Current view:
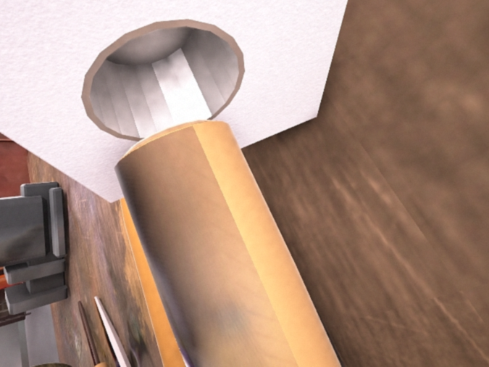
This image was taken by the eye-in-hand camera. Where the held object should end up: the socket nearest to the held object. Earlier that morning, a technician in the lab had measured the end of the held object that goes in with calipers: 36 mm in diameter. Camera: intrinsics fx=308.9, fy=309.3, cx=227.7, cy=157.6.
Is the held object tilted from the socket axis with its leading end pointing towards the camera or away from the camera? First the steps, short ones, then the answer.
If it were straight, the held object would be seen about 57° from end-on
It's seen about 75° from end-on
Its tail end leans 75 - 57 = 18° away from the camera, so its leading end points towards the camera
Answer: towards

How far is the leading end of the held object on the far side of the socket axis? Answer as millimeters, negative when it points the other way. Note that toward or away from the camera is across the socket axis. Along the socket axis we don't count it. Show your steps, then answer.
Leading end at (170, 140), socket at (170, 92)
Gap along the axis ≈ 8.2 mm
Pushed straight in, it lands at (162, 118)
Its miss has a component of 22.3 px away from the camera
Scale that way ≈ 2.21 px/mm
Offset = 22.3 / 2.21 = 10.1 mm
Answer: +10.1
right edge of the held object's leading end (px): (218, 120)
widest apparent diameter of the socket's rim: 153 px
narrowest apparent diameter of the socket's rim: 105 px
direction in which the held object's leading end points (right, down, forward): [-0.40, -0.91, 0.13]
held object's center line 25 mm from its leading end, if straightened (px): (198, 217)
